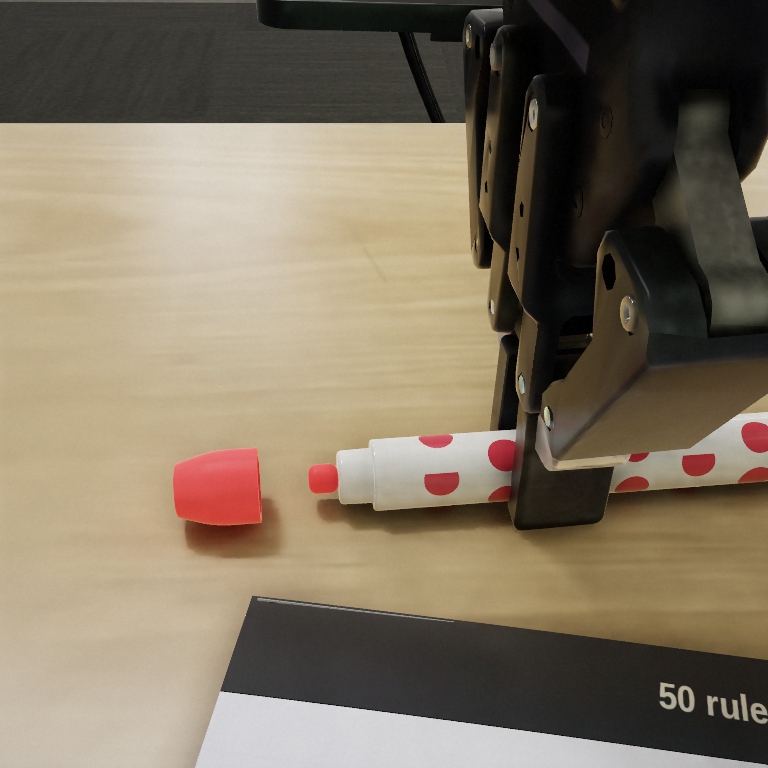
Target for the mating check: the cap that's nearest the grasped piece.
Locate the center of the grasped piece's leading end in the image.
[308, 479]
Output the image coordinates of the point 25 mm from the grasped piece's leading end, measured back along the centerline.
[413, 472]
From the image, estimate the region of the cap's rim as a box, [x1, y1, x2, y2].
[257, 455, 261, 513]
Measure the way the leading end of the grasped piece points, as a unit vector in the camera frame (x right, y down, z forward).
[-0.99, 0.06, -0.09]
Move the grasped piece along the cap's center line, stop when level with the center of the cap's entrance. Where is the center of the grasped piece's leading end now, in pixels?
[259, 483]
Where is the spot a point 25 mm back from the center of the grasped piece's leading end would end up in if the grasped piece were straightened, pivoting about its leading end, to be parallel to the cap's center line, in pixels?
[413, 472]
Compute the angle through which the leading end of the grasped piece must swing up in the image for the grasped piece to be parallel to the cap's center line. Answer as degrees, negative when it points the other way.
0
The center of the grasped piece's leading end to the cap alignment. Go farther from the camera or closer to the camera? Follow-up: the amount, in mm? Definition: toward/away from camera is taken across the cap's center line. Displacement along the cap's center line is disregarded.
Can't tell exactly from this view: somewhere between 10.0 mm closer and 16.0 mm farther. A closer look or another angle would help.
